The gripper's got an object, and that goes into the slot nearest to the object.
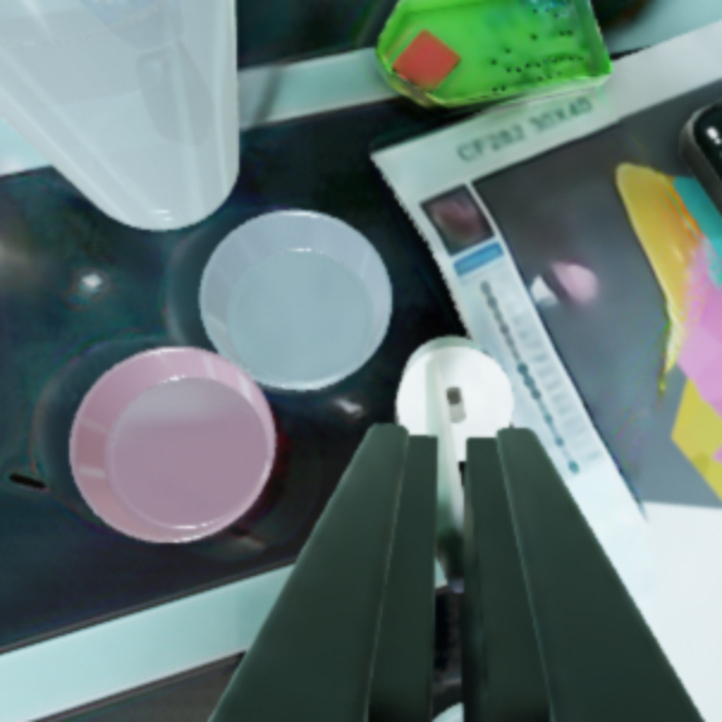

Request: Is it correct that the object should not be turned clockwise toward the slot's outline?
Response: No
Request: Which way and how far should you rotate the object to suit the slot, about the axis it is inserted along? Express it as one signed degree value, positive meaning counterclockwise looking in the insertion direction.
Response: -12°
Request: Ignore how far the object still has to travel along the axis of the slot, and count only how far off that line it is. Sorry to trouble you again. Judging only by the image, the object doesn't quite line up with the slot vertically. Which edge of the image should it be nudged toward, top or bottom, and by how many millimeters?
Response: Bottom, 7 mm
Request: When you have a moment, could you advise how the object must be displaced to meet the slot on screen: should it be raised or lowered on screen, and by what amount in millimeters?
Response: Lowered, 7 mm
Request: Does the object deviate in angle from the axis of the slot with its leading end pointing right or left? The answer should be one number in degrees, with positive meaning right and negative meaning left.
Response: 0
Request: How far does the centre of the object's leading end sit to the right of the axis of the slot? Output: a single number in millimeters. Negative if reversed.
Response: -5
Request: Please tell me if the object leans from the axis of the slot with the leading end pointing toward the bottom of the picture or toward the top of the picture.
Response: Up
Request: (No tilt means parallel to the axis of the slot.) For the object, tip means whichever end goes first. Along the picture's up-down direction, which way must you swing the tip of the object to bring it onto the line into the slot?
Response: Downward
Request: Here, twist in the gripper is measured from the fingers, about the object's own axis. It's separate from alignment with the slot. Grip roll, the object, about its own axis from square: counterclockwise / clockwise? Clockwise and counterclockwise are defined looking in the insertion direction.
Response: Counterclockwise
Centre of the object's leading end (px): [434, 375]
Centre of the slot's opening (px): [455, 404]
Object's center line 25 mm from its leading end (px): [436, 395]
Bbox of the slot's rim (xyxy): [444, 386, 466, 423]
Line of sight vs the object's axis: 9 degrees
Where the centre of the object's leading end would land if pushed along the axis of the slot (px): [434, 375]
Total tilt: 3 degrees
